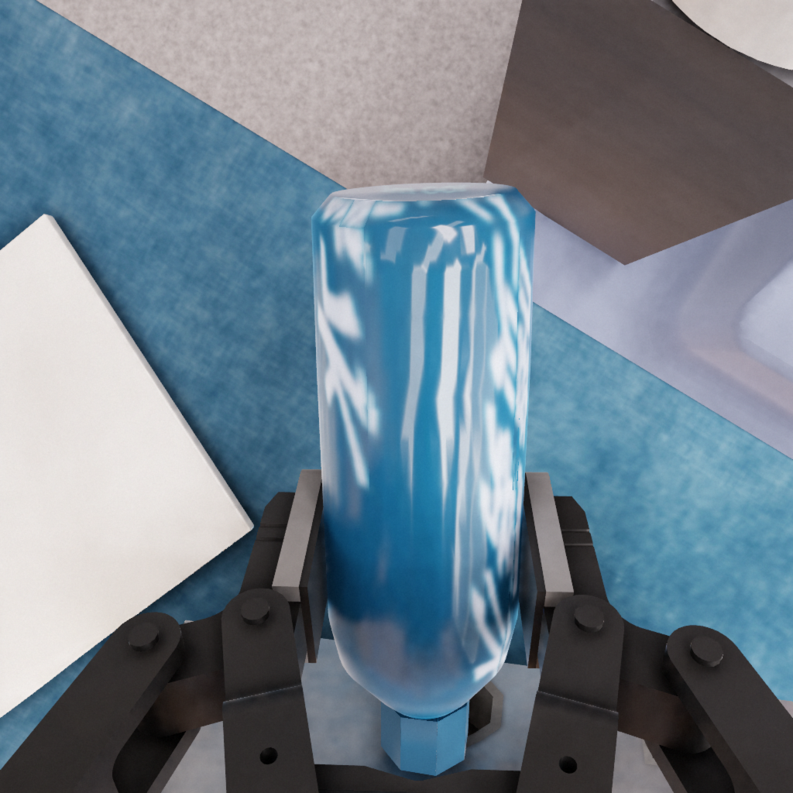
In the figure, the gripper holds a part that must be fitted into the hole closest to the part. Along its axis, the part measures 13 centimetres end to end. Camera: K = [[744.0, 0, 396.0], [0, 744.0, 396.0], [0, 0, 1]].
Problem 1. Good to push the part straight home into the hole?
Not yet. Swing the part's rear end 3 deg nearer to the camera, pivoting on its leading end. Move the part 0.62 cm to the right and 1.55 cm further from the camera. Then push it straight in.
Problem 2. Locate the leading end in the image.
[425, 740]
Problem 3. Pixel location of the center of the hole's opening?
[450, 703]
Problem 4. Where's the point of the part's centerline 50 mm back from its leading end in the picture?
[425, 564]
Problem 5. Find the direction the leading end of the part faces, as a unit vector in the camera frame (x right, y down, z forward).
[0.01, 0.94, 0.35]
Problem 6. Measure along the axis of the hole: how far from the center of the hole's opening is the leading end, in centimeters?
0.34 cm
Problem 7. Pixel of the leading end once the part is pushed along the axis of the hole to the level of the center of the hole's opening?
[424, 750]
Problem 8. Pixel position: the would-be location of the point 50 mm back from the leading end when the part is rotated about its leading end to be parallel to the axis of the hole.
[426, 570]
